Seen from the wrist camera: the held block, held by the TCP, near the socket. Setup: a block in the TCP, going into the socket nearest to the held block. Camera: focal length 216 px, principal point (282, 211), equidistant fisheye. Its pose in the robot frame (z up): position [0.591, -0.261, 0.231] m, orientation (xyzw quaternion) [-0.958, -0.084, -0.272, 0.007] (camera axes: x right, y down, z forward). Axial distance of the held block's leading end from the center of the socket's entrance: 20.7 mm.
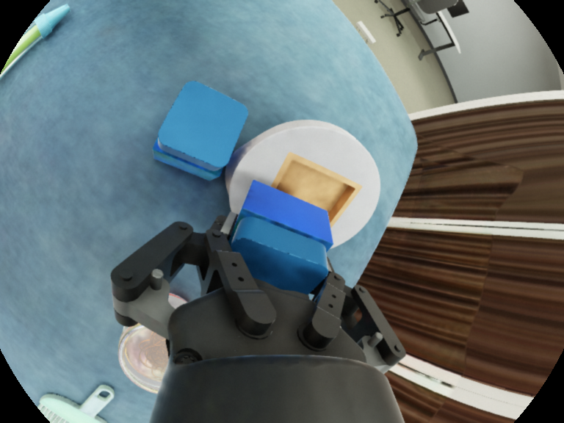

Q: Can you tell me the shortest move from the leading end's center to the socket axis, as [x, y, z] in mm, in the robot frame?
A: [21.6, 10.0, 17.3]

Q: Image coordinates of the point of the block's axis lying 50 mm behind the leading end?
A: (269, 272)

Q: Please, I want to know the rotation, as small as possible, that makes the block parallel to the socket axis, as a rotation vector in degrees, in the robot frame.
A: [0, 5, 4]

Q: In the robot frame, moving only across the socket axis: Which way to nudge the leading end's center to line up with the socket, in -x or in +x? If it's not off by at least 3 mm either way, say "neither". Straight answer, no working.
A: +x

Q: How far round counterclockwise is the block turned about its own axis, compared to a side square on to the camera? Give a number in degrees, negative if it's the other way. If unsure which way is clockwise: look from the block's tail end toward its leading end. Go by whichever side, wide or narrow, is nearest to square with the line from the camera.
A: -17

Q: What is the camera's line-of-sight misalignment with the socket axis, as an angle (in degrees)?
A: 37°

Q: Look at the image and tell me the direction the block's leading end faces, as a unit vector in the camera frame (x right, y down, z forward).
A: [0.06, -0.57, 0.82]

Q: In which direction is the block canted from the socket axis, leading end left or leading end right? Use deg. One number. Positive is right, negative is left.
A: 5

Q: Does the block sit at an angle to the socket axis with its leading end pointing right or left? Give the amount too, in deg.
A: right, 5°

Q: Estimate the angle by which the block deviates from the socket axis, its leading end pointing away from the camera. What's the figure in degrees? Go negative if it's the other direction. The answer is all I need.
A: 4

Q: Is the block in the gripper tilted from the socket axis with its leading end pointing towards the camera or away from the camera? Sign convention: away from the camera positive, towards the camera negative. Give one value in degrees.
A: 4

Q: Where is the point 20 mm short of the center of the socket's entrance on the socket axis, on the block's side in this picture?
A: (311, 217)

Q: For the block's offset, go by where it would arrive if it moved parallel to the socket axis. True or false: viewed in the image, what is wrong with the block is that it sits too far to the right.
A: False

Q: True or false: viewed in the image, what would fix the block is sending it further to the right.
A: True

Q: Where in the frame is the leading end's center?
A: (275, 225)

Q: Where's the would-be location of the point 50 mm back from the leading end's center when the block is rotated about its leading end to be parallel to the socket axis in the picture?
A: (277, 275)

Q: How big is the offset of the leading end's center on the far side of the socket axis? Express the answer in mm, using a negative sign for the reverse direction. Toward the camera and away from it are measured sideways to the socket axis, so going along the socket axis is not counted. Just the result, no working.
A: 2.6

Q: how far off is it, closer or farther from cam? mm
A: farther, 2.6 mm
